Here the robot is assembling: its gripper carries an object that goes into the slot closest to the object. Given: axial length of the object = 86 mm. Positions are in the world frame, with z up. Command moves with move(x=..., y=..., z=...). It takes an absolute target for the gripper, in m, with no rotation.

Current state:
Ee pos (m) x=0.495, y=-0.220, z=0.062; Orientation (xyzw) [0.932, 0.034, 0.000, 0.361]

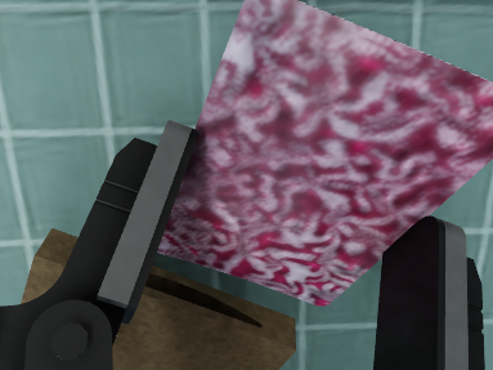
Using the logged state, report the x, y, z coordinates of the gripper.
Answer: x=0.495, y=-0.220, z=0.062
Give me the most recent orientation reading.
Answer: [0.932, 0.034, 0.000, 0.361]
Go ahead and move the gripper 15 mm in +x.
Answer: move(x=0.510, y=-0.220, z=0.062)
